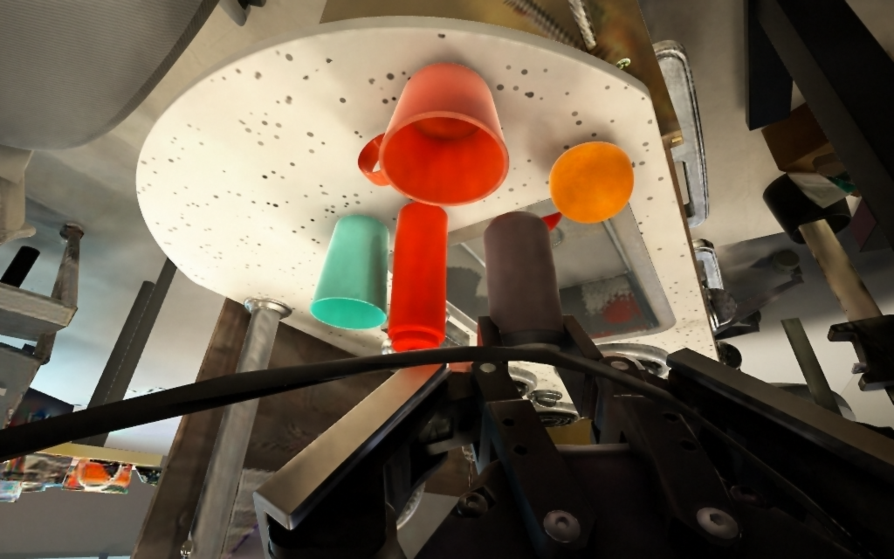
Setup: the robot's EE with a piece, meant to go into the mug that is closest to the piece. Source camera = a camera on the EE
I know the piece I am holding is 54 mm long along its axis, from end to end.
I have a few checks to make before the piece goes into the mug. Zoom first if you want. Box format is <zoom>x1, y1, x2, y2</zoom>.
<zoom>350, 0, 820, 470</zoom>
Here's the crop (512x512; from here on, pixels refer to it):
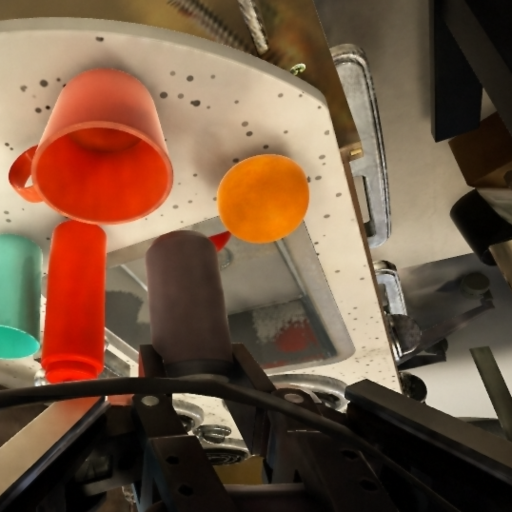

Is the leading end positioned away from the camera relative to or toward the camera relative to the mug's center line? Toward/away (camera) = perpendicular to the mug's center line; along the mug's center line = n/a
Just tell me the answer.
away

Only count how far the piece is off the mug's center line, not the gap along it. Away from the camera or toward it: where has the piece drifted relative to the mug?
Away from it

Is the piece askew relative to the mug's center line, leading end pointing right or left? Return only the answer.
left

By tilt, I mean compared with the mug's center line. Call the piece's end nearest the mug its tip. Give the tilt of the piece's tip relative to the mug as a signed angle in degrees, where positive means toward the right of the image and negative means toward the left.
-4.3°

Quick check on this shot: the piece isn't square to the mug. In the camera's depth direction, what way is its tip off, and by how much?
Toward the camera, 5.6°

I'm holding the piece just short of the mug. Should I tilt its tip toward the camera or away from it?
Away from the camera.
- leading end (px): (179, 246)
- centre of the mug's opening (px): (102, 180)
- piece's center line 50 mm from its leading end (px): (194, 371)
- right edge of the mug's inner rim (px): (168, 180)
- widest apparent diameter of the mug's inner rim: 132 px
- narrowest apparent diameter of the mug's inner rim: 95 px
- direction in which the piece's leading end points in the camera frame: [-0.04, -0.91, 0.41]
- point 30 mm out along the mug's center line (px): (98, 239)
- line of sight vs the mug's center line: 45.7 degrees
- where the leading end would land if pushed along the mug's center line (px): (176, 191)
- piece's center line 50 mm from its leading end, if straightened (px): (184, 366)
